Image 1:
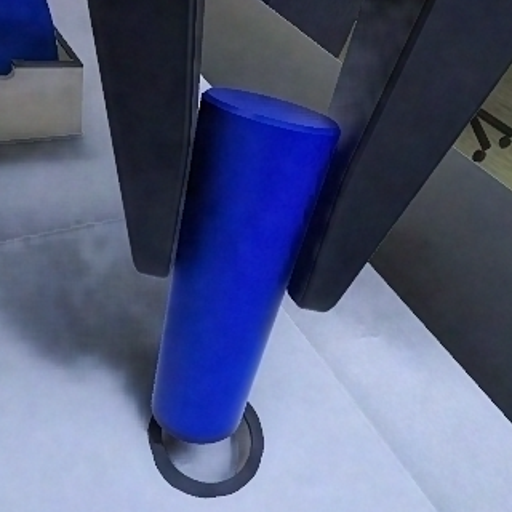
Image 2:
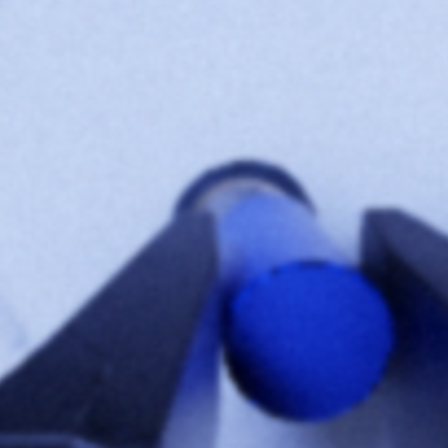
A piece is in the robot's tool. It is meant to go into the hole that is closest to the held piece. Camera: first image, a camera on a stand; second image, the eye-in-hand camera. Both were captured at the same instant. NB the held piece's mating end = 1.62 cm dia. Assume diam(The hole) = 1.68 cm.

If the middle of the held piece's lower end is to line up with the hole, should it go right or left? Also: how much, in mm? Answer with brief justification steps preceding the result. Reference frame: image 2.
Lower end at [268, 248], hole at [243, 234]
Gap along the axis ≈ 3.8 mm
Pushed straight in, it lands at [268, 251]
Its miss has a component of 25.1 px right
Scale that way ≈ 6.9 px/mm
Offset = 25.1 / 6.9 = 3.6 mm
Final answer: left, 3.6 mm
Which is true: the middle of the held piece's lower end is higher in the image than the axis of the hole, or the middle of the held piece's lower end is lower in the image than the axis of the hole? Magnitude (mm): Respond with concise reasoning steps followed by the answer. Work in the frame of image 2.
Lower end at [268, 248], hole at [243, 234]
Gap along the axis ≈ 3.8 mm
Pushed straight in, it lands at [268, 251]
Its miss has a component of 17.4 px down in the image
Scale that way ≈ 6.75 px/mm
Offset = 17.4 / 6.75 = 2.6 mm
Final answer: lower, 2.6 mm
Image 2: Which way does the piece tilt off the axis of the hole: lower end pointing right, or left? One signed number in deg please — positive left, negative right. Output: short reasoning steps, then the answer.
Lower end at [268, 248]
30 mm back along its center line: [288, 296]
If it were straight, that would be at [261, 214]
The difference has a component of 26.5 px right
At about 8.95 px/mm, that's 26.5 / 8.95 = 3.0 mm
Its back end leans asin(3.0 / 30) = 6° that way, so its lower end points left
Final answer: +6
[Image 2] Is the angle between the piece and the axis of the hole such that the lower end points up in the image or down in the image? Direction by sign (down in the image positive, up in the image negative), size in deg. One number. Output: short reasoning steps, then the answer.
Lower end at [268, 248]
30 mm back along its center line: [288, 296]
If it were straight, that would be at [261, 214]
The difference has a component of 80.3 px down in the image
At about 8.76 px/mm, that's 80.3 / 8.76 = 9.2 mm
Its back end leans asin(9.2 / 30) = 18° that way, so its lower end points up in the image
Final answer: -18
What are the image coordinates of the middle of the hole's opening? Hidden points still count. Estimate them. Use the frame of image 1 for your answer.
[208, 434]
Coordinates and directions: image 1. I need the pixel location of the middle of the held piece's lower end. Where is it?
[196, 408]
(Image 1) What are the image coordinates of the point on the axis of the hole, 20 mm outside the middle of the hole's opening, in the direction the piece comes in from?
[243, 387]
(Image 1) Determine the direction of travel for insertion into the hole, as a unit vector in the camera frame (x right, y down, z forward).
[-0.30, 0.55, 0.78]
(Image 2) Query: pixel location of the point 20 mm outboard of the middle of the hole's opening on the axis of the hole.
[235, 212]
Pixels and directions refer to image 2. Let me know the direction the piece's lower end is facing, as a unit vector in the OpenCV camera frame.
[-0.06, -0.02, 1.00]
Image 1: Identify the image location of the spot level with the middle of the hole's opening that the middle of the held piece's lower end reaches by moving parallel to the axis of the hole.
[191, 417]
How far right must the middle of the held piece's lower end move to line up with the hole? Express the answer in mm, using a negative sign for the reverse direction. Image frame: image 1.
+3.3
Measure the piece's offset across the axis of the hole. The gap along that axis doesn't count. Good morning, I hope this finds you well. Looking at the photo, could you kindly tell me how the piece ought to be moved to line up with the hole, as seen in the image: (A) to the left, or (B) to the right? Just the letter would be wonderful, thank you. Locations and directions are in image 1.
B
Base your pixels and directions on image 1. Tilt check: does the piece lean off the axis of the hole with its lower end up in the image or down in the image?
down
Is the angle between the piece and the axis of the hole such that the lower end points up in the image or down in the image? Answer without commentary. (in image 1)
down
